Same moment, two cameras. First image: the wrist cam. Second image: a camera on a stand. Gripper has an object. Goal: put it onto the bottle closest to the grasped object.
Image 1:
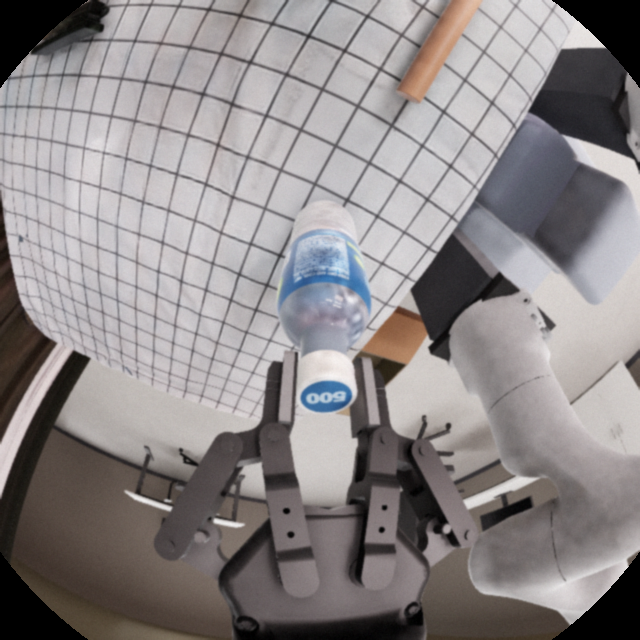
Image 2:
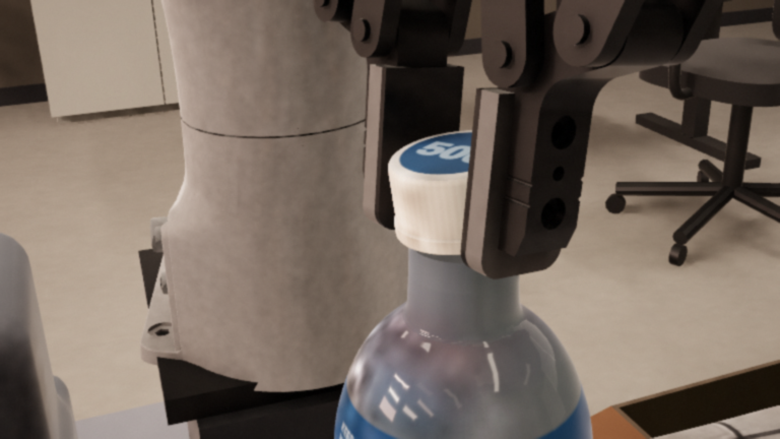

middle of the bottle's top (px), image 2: [463, 239]
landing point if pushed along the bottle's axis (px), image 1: [323, 366]
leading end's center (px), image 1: [323, 372]

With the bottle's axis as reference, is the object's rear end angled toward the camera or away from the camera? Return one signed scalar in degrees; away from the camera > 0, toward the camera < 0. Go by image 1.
-6

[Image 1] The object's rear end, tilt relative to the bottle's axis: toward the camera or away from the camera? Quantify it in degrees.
toward, 6°
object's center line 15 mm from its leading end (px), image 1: [326, 394]
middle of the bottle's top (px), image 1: [323, 366]

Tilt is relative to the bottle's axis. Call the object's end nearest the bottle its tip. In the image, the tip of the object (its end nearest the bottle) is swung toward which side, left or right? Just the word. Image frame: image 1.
left

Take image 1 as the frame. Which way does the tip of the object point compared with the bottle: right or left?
Left
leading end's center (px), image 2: [464, 223]
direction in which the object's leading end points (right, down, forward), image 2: [0.15, 0.90, 0.40]
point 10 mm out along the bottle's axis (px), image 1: [323, 381]
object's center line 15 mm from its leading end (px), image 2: [457, 161]
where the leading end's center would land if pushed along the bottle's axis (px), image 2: [464, 238]
